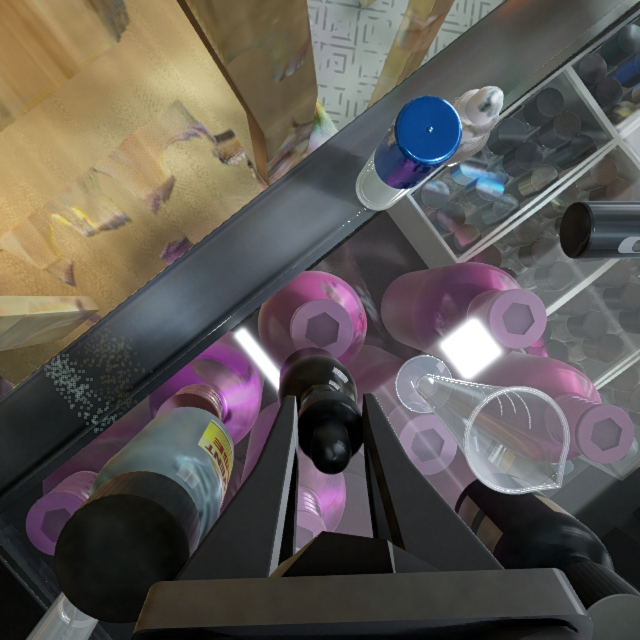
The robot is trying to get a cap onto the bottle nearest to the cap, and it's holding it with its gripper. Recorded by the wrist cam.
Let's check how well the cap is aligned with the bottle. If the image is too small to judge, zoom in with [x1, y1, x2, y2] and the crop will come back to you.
[250, 360, 400, 510]
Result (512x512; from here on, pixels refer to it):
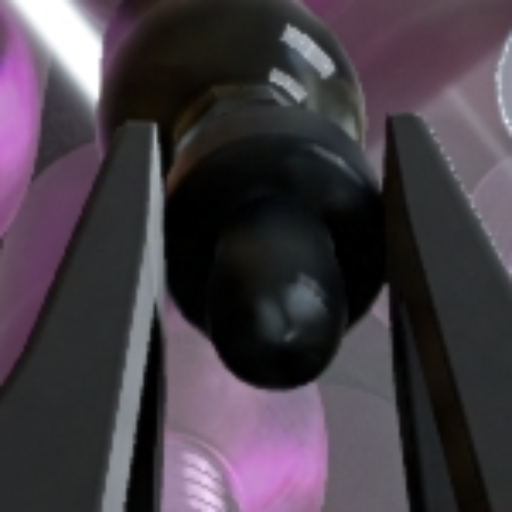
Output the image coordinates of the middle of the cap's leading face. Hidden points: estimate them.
(272, 209)
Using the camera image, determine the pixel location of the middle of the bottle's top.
(248, 167)
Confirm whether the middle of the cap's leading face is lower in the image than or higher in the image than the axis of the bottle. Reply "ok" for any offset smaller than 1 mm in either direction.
Higher
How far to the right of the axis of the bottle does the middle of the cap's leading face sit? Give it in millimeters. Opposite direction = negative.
0
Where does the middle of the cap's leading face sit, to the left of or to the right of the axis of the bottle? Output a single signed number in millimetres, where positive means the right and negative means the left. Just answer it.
0
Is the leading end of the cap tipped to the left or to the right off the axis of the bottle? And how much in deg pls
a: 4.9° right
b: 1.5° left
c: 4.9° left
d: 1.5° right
a
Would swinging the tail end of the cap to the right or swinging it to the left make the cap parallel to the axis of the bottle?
Right
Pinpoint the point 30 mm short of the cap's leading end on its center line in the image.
(276, 321)
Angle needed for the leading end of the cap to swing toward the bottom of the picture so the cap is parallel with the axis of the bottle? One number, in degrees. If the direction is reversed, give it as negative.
3.6
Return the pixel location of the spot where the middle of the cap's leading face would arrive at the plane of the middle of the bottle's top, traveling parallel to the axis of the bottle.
(248, 148)
